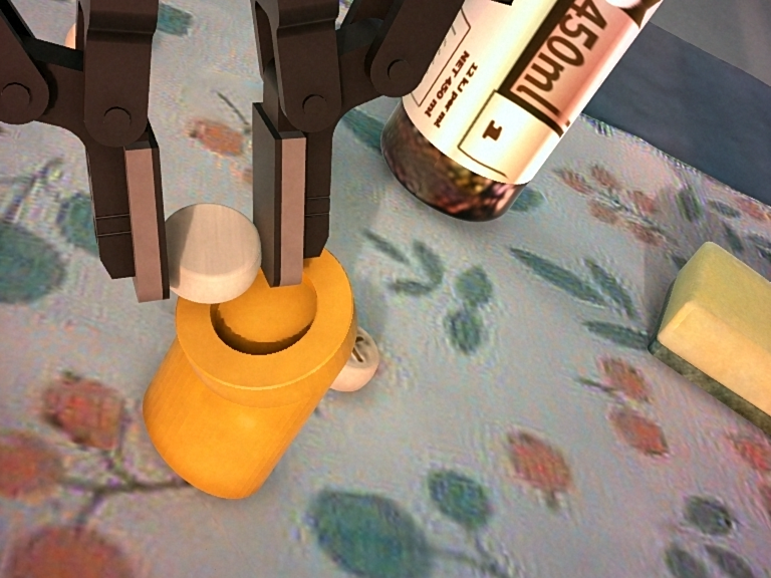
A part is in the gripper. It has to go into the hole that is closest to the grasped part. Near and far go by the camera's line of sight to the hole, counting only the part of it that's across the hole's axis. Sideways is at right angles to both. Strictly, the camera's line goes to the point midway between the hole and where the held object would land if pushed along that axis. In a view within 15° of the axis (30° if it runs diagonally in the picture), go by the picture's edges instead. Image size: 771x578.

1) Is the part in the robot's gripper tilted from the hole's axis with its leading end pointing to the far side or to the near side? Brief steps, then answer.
Leading end at [208, 265]
10 mm back along its center line: [210, 238]
If it were straight, that would be at [198, 243]
The difference has a component of 1.4 px to the far side
At about 3.63 px/mm, that's 1.4 / 3.63 = 0.4 mm
Its rear end leans asin(0.4 / 10) = 2° that way, so its leading end points to the near side
So: Near side
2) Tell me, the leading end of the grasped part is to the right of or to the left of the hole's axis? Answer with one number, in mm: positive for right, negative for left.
-8.7
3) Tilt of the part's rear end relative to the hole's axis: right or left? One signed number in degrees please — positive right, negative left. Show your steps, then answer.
Leading end at [208, 265]
10 mm back along its center line: [210, 238]
If it were straight, that would be at [198, 243]
The difference has a component of 12.4 px right
At about 4.43 px/mm, that's 12.4 / 4.43 = 2.8 mm
Its rear end leans asin(2.8 / 10) = 16° that way, so its leading end points left
So: 16
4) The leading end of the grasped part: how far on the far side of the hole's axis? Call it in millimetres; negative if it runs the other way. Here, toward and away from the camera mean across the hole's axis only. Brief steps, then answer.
Leading end at [208, 265], hole at [263, 306]
Gap along the axis ≈ 5.6 mm
Pushed straight in, it lands at [213, 277]
Its miss has a component of 44.6 px to the far side
Scale that way ≈ 3.59 px/mm
Offset = 44.6 / 3.59 = 12.4 mm
So: 12.4
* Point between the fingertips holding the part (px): [212, 248]
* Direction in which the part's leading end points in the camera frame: [-0.18, 0.60, 0.78]
